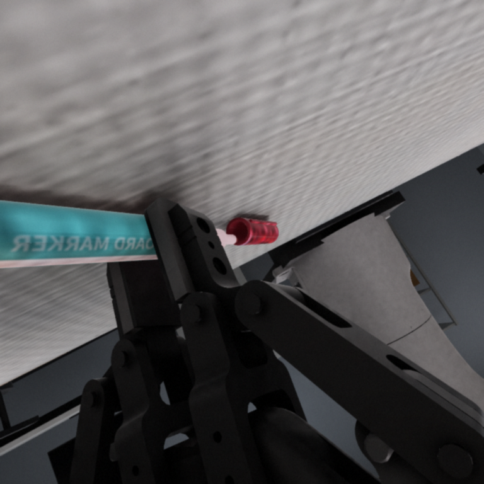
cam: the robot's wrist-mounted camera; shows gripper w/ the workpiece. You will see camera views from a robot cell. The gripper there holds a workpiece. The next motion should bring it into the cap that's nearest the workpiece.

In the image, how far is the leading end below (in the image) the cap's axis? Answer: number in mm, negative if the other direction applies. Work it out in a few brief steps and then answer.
Leading end at x=236, y=239, cap at x=237, y=231
Gap along the axis ≈ 2.1 mm
Pushed straight in, it lands at x=238, y=239
Its miss has a component of 8.1 px down in the image
Scale that way ≈ 1.81 px/mm
Offset = 8.1 / 1.81 = 4.5 mm
Answer: 4.5
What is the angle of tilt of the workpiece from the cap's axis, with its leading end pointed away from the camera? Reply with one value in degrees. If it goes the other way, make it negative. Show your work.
If it were straight, the workpiece would be seen about 27° from end-on
It's seen about 28° from end-on
Its tail end leans 28 - 27 = 1° farther from the camera, so its leading end points closer to the camera
Answer: -1
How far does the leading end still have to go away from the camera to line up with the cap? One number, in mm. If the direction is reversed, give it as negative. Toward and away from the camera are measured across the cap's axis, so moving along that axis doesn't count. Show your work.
Leading end at x=236, y=239, cap at x=237, y=231
Gap along the axis ≈ 2.1 mm
Pushed straight in, it lands at x=238, y=239
Its miss has a component of 0.5 px closer to the camera
Scale that way ≈ 1.61 px/mm
Offset = 0.5 / 1.61 = 0.3 mm
Answer: 0.3
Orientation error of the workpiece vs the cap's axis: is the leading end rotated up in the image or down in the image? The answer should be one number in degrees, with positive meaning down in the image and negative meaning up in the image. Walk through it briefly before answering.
Leading end at x=236, y=239
50 mm back along its center line: x=180, y=238
If it were straight, that would be at x=180, y=239
The difference has a component of 1.4 px up in the image
At about 2.41 px/mm, that's 1.4 / 2.41 = 0.6 mm
Its tail end leans asin(0.6 / 50) = 1° that way, so its leading end points down in the image
Answer: 1
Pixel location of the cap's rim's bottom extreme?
x=237, y=242
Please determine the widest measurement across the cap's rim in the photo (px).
21 px
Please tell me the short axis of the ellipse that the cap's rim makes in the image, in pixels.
19 px
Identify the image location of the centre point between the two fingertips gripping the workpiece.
x=155, y=240
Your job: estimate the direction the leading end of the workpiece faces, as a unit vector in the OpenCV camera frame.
[0.45, 0.00, 0.89]
